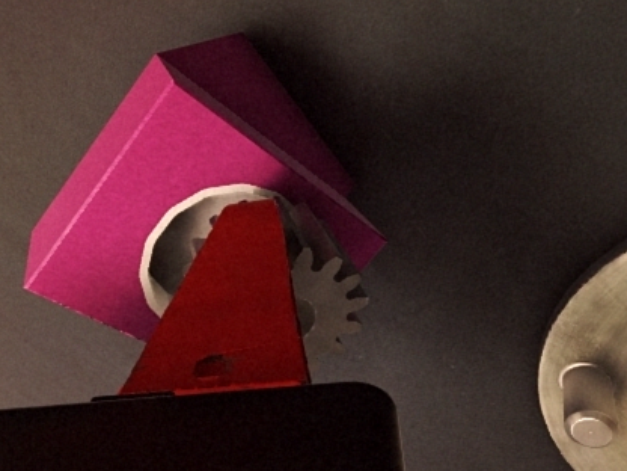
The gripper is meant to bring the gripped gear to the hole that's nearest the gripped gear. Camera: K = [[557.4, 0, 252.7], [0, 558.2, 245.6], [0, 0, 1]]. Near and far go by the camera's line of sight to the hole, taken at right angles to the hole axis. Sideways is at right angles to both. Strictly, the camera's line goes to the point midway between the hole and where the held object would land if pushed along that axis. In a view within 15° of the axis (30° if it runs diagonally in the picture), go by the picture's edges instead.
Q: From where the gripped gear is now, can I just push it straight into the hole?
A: Not yet. Tilt the gripped gear's tail end 3° to the right and 4° nearer to the camera, pivoting on its leading end. Shift the gripped gear 7.8 mm to the left. Then push it straight in.
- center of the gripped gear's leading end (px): x=259, y=263
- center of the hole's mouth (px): x=229, y=266
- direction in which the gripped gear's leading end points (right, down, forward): [-0.25, -0.54, 0.80]
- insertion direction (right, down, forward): [-0.27, -0.47, 0.84]
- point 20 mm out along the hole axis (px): x=248, y=306
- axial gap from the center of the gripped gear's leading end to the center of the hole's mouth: 4.6 mm
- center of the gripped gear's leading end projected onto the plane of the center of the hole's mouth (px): x=254, y=254
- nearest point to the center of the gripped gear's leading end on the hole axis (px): x=233, y=275
